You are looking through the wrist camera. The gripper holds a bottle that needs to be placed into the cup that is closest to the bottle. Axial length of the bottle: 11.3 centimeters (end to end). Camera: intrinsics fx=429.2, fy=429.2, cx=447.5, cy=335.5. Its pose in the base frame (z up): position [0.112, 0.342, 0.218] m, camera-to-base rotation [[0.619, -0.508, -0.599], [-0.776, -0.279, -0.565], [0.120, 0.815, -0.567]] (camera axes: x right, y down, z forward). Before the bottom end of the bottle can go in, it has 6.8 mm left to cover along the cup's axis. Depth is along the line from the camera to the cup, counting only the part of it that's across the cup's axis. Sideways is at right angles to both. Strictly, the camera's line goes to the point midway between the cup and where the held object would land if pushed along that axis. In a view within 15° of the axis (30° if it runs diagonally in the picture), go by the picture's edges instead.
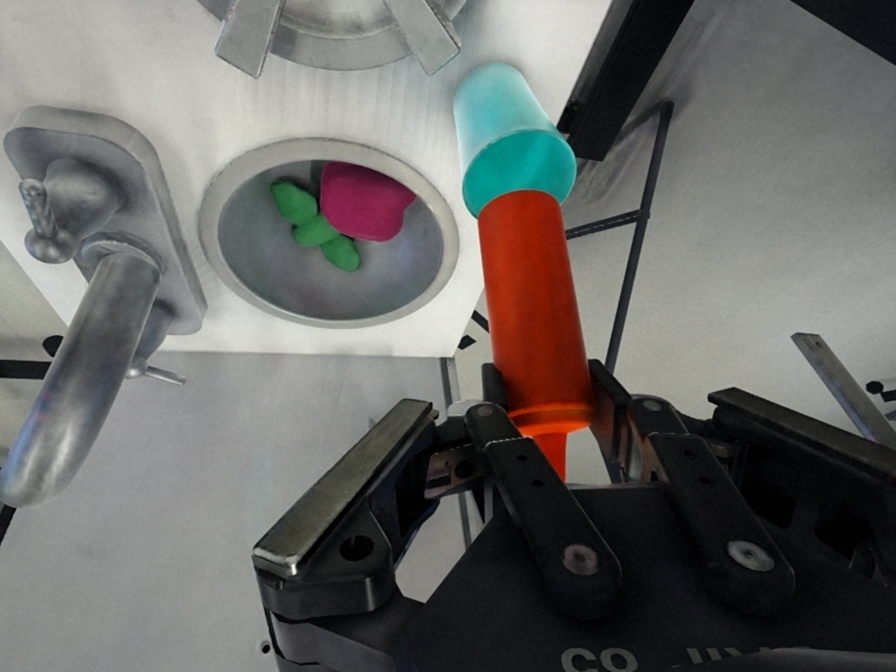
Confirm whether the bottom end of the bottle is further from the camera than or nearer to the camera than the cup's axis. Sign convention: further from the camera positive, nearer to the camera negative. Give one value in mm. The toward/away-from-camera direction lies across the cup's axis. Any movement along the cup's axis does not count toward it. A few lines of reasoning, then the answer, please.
Leading end at (518, 215), cup at (519, 184)
Gap along the axis ≈ 6.8 mm
Pushed straight in, it lands at (514, 205)
Its miss has a component of 17.6 px further from the camera
Scale that way ≈ 1.83 px/mm
Offset = 17.6 / 1.83 = 9.6 mm
So: 9.6
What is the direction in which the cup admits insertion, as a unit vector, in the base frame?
[0.00, 0.00, -1.00]
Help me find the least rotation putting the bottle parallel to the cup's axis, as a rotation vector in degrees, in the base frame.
[-6, 13, 0]
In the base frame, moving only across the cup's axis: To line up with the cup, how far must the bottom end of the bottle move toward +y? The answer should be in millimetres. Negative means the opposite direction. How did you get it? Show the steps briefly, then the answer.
Move to the right ≈ 4.4 mm, along [0.87, -0.49, 0.00]
Move further from the camera ≈ -9.6 mm, along [-0.49, -0.87, 0.00]
y: 4.4 × -0.49 + -9.6 × -0.87 = 6.2 mm
So: 6.2
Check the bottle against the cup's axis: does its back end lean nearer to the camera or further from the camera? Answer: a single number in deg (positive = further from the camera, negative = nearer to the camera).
12
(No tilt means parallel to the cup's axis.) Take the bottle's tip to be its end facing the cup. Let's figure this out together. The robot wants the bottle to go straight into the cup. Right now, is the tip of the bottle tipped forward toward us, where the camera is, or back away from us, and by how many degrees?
Forward toward us, 12 degrees.
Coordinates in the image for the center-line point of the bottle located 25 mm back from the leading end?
(525, 266)
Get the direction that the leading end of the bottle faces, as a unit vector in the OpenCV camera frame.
[-0.06, -0.93, 0.35]
